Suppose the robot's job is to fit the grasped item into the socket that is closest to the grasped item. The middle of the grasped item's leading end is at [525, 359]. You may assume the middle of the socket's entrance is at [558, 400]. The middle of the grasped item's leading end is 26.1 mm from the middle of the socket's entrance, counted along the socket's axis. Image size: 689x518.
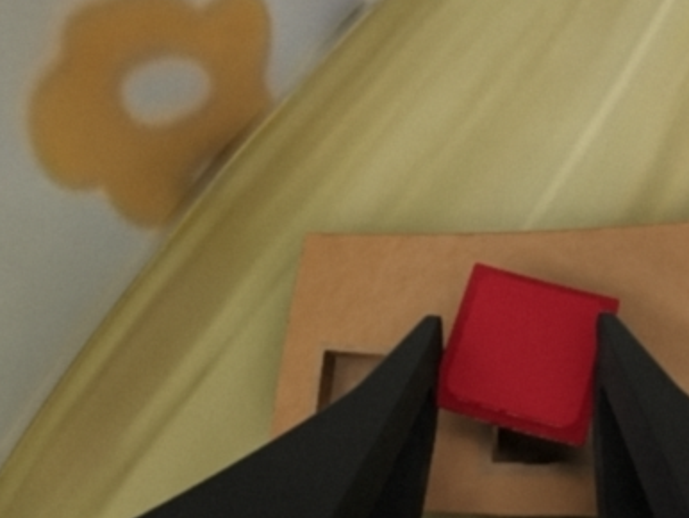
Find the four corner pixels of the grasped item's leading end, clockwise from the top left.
[477, 274], [613, 309], [578, 446], [432, 405]
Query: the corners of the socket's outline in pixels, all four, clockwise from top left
[495, 340], [621, 336], [626, 460], [491, 462]
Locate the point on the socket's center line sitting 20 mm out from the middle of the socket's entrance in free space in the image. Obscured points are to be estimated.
[554, 388]
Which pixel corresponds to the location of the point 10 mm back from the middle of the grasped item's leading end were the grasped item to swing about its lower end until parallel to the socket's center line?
[520, 349]
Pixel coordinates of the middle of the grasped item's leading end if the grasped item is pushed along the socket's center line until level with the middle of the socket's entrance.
[536, 379]
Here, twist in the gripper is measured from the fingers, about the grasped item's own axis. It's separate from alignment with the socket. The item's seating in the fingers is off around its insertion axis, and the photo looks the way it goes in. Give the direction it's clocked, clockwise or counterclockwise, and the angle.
clockwise, 13°
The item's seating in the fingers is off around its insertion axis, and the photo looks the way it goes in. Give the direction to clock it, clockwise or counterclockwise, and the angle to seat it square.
counterclockwise, 13°
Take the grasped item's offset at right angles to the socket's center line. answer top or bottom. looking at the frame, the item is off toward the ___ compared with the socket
top
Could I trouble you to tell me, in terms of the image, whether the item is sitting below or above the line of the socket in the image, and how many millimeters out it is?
Above, 6.0 mm
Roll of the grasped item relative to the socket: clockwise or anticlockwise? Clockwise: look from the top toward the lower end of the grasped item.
clockwise
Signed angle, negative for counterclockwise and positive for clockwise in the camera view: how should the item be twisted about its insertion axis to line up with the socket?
-15°
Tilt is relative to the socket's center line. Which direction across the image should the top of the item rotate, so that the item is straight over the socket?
Left
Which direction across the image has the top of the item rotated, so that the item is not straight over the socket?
Right
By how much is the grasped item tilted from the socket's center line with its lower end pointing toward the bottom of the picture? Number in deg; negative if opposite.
-3
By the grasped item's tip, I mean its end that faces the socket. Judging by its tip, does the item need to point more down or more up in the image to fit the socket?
down
